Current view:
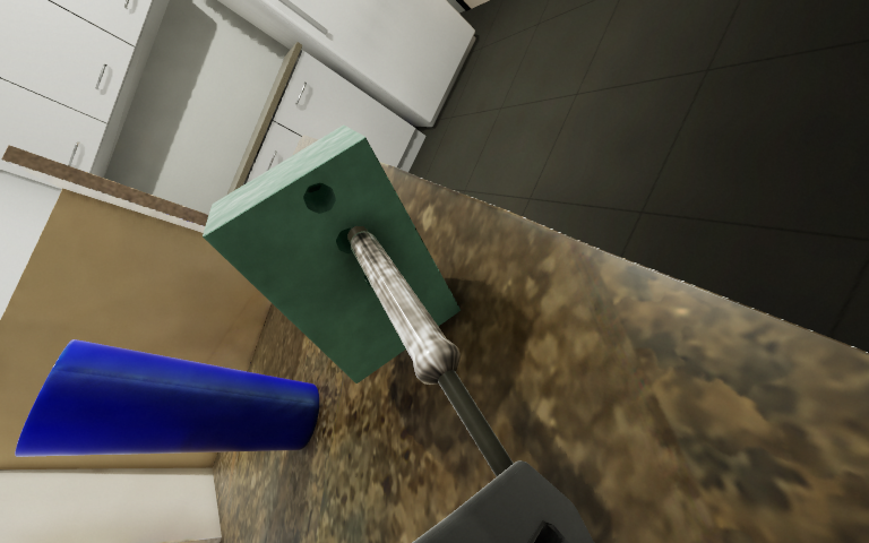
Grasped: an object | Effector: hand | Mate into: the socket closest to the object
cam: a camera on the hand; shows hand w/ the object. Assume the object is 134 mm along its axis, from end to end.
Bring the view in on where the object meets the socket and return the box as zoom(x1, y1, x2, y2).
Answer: zoom(280, 180, 400, 300)
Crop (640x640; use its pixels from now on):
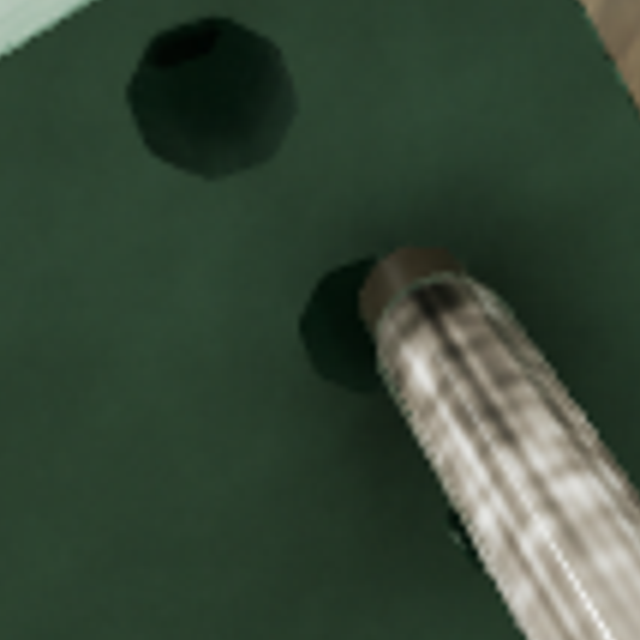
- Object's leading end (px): (409, 285)
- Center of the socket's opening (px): (375, 326)
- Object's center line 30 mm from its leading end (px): (560, 527)
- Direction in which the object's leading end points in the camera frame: [-0.47, -0.60, 0.65]
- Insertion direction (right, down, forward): [-0.42, -0.45, 0.79]
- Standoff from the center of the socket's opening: 1 mm
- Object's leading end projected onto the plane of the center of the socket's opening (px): (406, 279)

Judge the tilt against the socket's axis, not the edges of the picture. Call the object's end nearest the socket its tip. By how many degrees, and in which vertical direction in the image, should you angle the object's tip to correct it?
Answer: 11.6° down

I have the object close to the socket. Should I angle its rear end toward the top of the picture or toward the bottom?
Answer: Top

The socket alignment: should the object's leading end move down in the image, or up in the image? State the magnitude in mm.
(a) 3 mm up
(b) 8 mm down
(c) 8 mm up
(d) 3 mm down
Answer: d

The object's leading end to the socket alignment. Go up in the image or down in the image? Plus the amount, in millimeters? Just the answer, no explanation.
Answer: Down, 3 mm

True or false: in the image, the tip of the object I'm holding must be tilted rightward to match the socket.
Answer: True

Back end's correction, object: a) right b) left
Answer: b
